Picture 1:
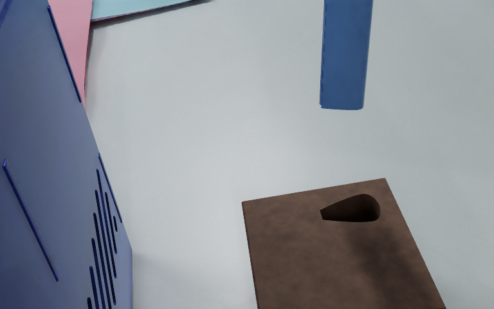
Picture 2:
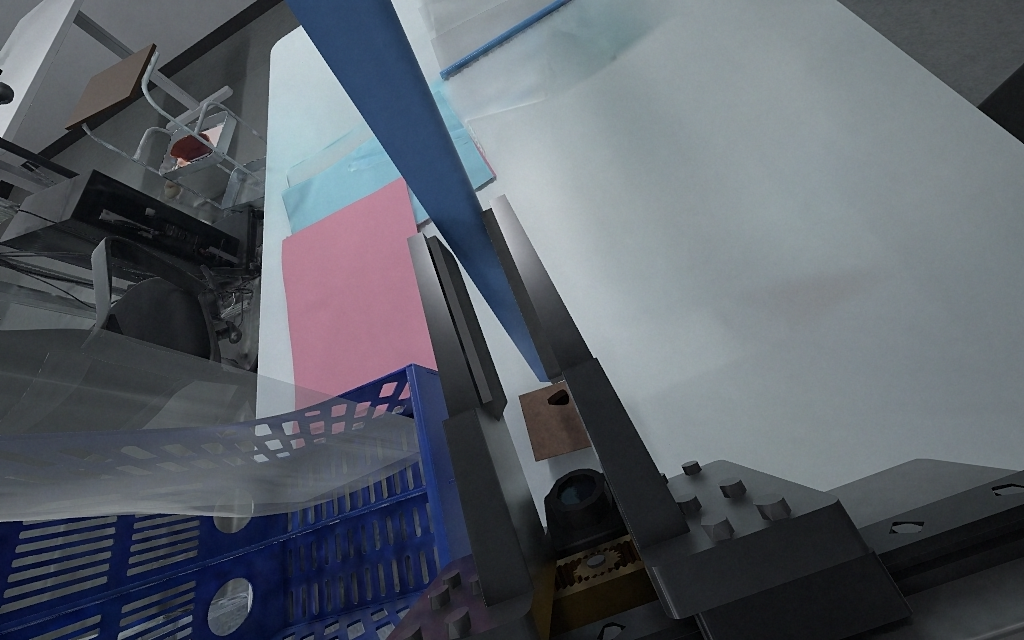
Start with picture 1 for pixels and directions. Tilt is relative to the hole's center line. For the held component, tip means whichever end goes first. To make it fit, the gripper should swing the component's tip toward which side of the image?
Right

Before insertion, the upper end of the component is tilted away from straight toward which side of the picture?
Right

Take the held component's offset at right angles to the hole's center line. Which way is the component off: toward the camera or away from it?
Away from the camera, 13 mm.

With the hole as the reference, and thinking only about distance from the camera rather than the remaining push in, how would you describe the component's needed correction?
Closer to the camera

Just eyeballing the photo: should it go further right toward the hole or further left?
It should go further right.

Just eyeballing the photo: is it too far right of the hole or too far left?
It's too far left.

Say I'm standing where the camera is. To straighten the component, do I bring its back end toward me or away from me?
Toward
